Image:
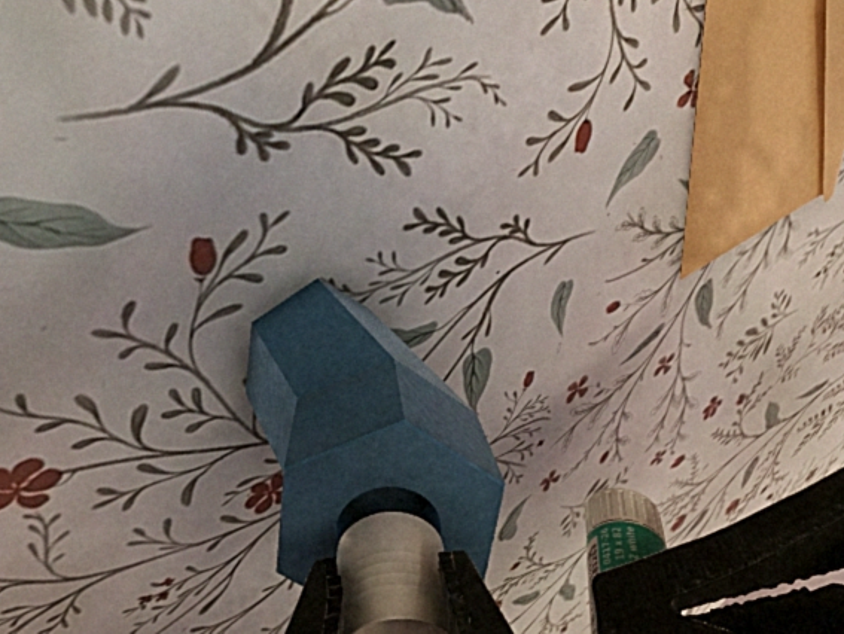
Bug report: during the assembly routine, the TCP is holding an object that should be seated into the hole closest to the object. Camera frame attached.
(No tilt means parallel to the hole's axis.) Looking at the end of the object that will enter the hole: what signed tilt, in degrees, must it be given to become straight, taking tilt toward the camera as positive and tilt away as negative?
-3.5°
